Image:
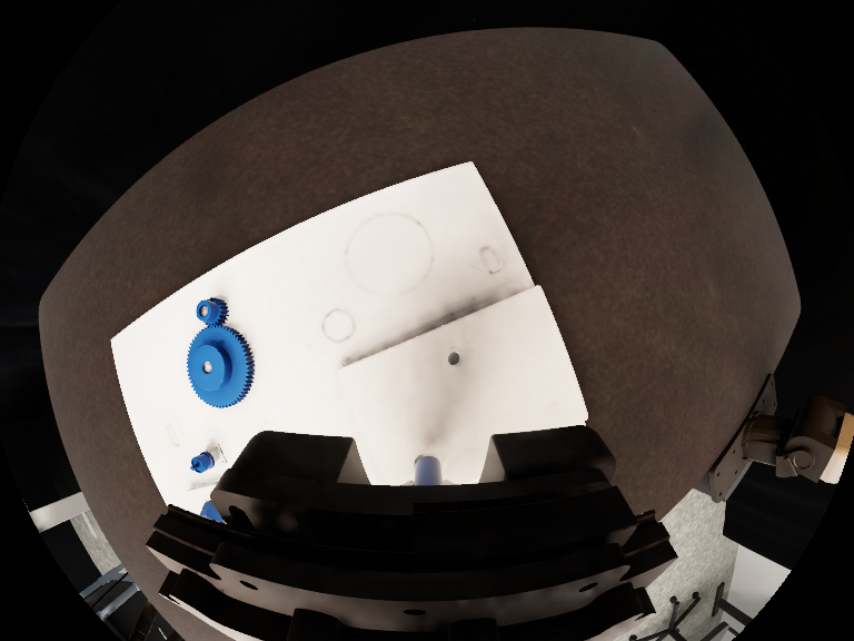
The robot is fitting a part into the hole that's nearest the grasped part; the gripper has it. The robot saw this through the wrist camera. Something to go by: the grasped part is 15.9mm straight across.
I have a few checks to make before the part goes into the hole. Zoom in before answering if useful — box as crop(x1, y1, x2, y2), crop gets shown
crop(360, 430, 480, 550)
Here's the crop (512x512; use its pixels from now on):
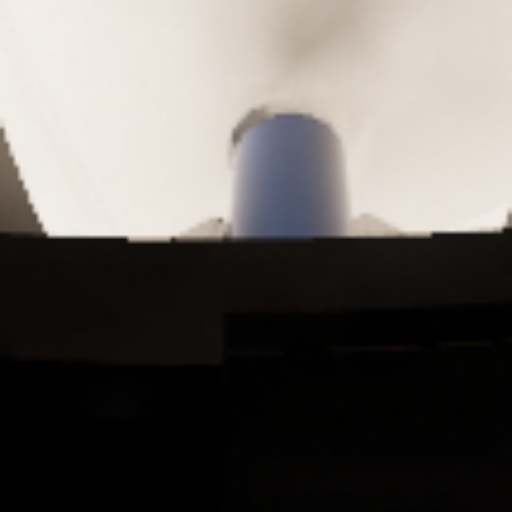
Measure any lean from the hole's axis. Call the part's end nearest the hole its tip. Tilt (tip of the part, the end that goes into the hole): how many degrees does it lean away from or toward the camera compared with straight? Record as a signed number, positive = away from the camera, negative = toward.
-3.5°
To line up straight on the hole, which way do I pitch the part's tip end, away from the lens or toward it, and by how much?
Away from the lens, 3.5°
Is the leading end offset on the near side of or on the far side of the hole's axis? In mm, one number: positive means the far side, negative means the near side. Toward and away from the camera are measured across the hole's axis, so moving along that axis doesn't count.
-5
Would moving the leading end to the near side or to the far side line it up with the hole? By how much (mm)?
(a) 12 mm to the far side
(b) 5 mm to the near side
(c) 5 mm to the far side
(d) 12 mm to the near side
c
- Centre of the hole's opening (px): (284, 150)
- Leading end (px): (290, 160)
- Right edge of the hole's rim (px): (339, 141)
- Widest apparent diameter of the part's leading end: 112 px
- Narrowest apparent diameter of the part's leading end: 96 px
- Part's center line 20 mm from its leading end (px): (290, 228)
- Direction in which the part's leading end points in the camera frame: [0.00, 0.01, 1.00]
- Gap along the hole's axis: 17 mm
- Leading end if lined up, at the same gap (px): (291, 193)
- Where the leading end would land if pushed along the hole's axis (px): (283, 120)
